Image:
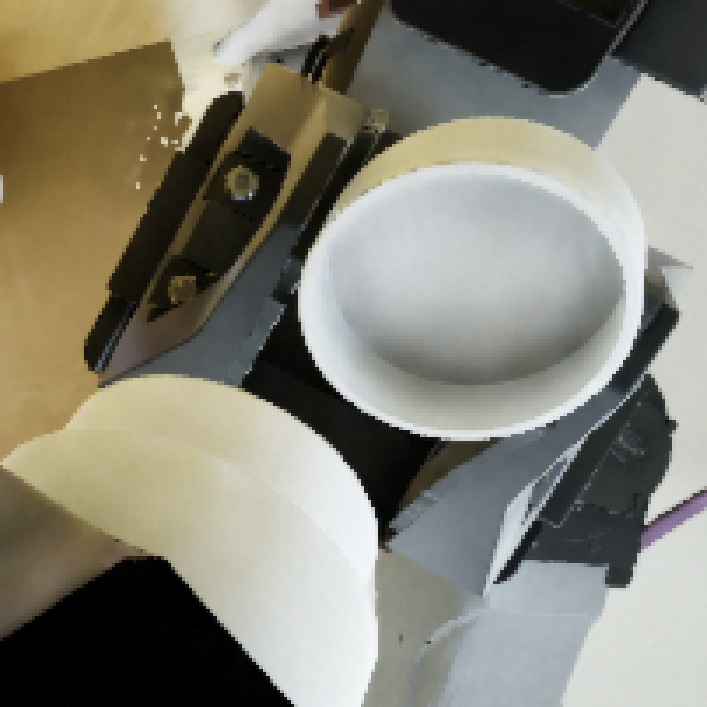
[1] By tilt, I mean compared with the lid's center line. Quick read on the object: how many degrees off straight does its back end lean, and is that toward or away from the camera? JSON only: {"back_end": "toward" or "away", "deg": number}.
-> {"back_end": "away", "deg": 4}

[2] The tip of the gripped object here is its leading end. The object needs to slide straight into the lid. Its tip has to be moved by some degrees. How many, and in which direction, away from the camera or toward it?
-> 4 degrees, away from the camera.

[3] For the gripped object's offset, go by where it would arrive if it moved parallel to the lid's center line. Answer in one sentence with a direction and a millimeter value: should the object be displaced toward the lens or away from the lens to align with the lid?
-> It should be displaced 3 mm toward the lens.

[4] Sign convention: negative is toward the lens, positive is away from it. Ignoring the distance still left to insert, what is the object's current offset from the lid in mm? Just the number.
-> 3

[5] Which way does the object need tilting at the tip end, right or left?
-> Left

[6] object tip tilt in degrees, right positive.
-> 2

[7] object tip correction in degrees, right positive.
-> -2

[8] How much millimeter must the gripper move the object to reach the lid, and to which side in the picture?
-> 15 mm to the right
